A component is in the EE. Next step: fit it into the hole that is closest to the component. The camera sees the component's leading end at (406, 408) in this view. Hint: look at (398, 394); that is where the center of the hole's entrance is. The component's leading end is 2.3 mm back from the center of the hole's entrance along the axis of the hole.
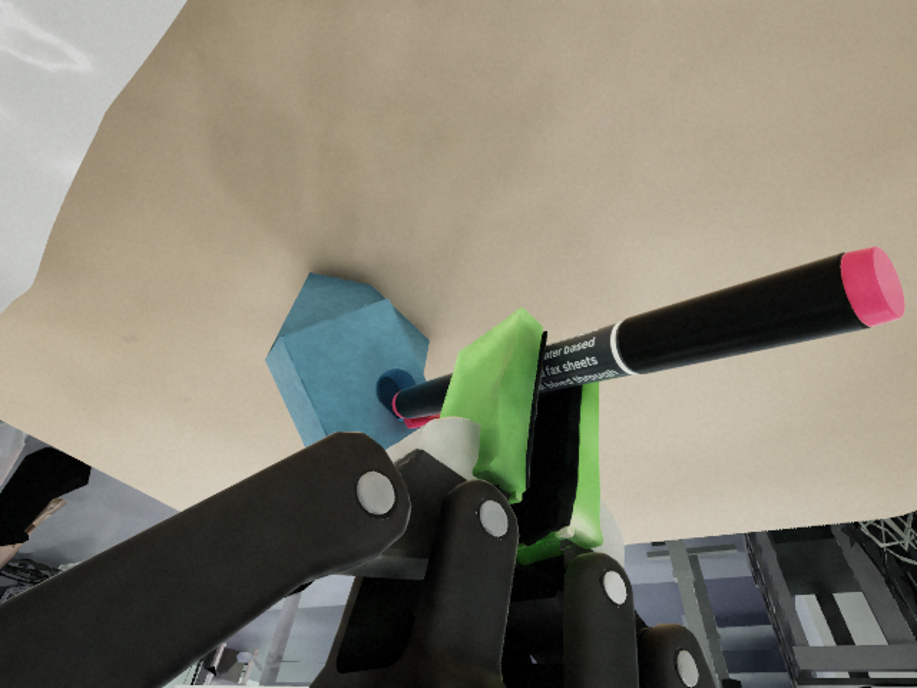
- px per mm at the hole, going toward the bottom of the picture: 2.8
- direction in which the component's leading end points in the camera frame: [-0.53, 0.22, 0.82]
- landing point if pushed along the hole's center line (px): (404, 409)
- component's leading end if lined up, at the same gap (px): (401, 393)
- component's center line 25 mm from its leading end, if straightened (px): (438, 400)
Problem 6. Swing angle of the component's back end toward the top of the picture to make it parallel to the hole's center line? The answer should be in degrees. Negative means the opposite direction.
1
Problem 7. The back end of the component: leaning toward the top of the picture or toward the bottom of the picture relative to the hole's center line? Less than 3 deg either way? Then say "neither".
neither
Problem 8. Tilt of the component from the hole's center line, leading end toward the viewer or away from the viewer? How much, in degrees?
3 deg toward
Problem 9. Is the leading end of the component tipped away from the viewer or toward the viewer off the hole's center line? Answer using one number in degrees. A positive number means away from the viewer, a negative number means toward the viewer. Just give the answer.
-3
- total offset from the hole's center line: 5.8 mm
